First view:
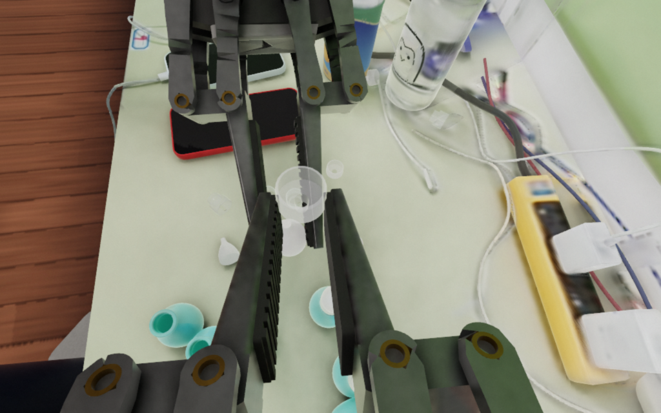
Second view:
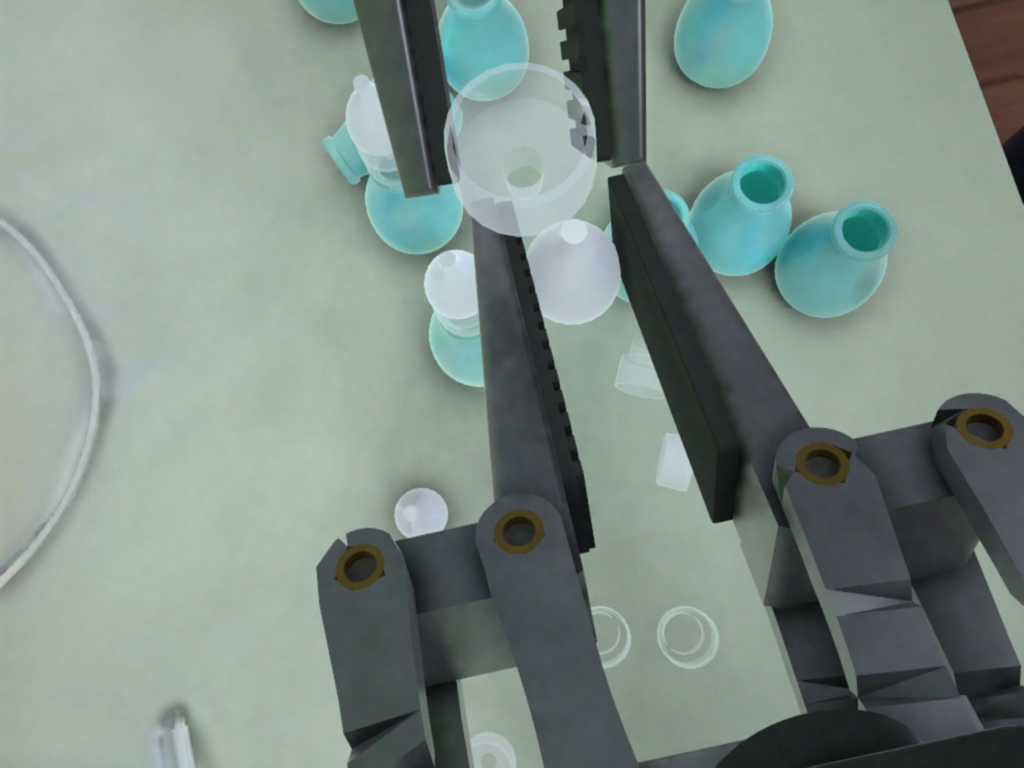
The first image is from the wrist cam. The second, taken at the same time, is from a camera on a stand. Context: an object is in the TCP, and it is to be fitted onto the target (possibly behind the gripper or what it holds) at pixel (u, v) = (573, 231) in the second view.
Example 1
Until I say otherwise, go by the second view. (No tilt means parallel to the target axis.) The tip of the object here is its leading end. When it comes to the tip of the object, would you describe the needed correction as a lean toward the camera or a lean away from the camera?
Toward
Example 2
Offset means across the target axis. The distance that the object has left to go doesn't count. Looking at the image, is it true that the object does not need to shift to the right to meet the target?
No
